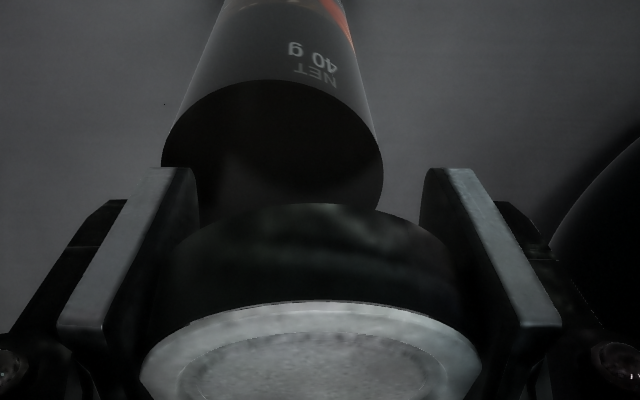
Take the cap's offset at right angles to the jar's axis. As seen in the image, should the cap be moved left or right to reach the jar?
Left
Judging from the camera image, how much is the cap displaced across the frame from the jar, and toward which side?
6.1 mm toward the right
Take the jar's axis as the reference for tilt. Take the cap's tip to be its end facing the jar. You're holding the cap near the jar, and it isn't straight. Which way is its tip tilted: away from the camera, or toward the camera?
toward
